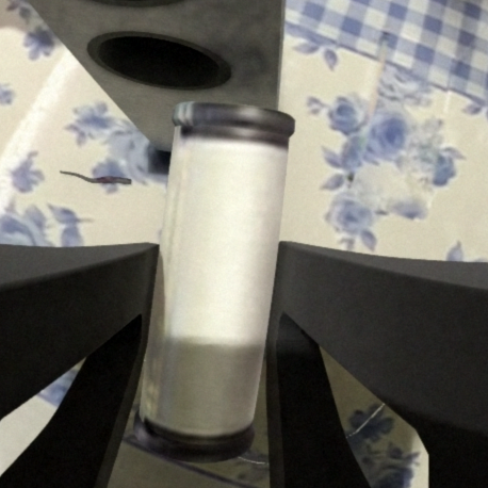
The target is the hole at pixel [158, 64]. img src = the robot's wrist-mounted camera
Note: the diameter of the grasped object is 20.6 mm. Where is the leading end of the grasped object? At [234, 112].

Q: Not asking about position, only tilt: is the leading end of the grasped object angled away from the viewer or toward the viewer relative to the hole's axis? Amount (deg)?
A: toward, 8 degrees

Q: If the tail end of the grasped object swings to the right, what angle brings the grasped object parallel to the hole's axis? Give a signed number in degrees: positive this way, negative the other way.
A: -2
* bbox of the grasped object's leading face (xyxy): [173, 100, 295, 121]
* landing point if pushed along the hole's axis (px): [238, 78]
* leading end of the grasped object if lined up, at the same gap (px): [151, 98]
